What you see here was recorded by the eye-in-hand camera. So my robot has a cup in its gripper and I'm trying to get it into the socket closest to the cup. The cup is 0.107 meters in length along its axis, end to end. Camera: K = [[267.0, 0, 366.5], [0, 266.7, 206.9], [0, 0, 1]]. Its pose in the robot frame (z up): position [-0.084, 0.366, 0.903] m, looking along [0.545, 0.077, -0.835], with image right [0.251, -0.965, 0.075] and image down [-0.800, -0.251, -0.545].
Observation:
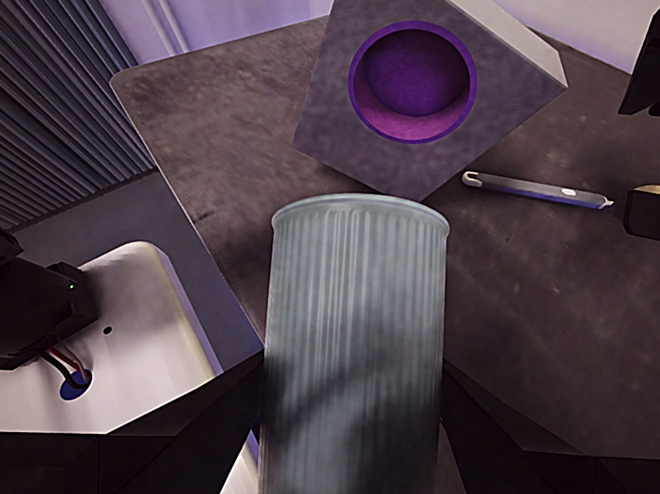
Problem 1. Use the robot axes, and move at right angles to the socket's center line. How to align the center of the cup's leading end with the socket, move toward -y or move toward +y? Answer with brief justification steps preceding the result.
Move to the right ≈ 3.8 mm, along [0.00, -1.00, -0.07]
Move away from the viewer ≈ -0.5 mm, along [0.00, 0.07, -1.00]
y: 3.8 × -1.0 + -0.5 × 0.07 = -3.8 mm
Answer: -y

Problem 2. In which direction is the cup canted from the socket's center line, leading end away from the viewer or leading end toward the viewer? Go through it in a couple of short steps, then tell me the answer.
If it were straight, the cup would be seen about 62° from end-on
It's seen about 71° from end-on
Its rear end leans 71 - 62 = 9° away from the viewer, so its leading end points toward the viewer
Answer: toward

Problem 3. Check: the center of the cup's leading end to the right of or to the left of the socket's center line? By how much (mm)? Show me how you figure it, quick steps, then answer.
Leading end at (360, 230), socket at (408, 93)
Gap along the axis ≈ 118.8 mm
Pushed straight in, it lands at (403, 92)
Its miss has a component of 5.2 px to the left
Scale that way ≈ 1.37 px/mm
Offset = 5.2 / 1.37 = 3.8 mm
Answer: 3.8 mm left

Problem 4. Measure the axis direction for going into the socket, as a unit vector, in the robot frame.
[1.00, 0.00, 0.00]

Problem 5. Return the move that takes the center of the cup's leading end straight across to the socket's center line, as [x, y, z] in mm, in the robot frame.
[0.0, -3.8, 0.2]

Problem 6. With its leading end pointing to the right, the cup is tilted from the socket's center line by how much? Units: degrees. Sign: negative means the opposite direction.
-13
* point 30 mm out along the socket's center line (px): (400, 119)
